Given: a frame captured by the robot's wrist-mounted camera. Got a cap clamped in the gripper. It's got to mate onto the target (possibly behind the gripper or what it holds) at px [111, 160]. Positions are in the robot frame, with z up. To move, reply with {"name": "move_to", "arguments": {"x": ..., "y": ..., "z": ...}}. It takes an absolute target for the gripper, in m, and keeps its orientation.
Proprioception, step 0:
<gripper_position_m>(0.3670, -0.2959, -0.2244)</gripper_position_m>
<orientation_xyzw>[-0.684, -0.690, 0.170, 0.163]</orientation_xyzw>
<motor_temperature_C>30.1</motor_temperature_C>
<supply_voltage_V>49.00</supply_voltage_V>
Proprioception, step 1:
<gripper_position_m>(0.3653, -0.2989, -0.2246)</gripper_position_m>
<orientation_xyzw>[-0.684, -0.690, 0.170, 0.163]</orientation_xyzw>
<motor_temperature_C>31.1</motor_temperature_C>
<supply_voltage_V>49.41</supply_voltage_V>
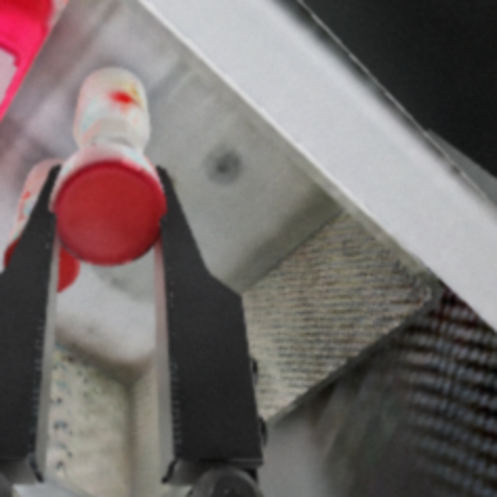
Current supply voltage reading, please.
49.41 V
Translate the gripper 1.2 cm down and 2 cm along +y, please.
{"name": "move_to", "arguments": {"x": 0.3653, "y": -0.2789, "z": -0.2366}}
